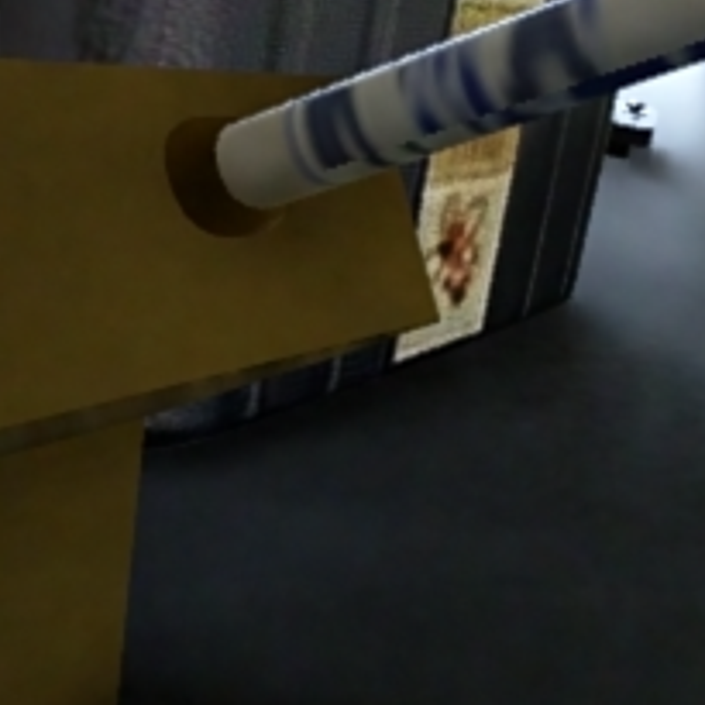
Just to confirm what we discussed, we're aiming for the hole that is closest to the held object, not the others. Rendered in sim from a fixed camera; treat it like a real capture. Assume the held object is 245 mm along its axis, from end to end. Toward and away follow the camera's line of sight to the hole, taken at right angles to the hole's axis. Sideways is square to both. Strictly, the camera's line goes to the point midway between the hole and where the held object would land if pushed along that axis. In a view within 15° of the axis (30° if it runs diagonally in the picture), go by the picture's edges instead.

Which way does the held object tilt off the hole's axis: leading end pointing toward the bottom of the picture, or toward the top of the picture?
Up
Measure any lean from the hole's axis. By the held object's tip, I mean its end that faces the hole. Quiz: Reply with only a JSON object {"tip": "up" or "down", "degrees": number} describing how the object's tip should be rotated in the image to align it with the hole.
{"tip": "down", "degrees": 4}
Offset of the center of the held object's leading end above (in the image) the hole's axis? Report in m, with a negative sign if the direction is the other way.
0.000
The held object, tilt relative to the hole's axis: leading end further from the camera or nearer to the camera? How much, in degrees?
Nearer, 5°
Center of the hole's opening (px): [228, 175]
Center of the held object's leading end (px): [249, 168]
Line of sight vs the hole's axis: 39°
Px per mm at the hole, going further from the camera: 11.2
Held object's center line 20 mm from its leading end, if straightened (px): [441, 76]
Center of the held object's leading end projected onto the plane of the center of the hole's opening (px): [227, 178]
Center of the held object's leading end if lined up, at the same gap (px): [250, 165]
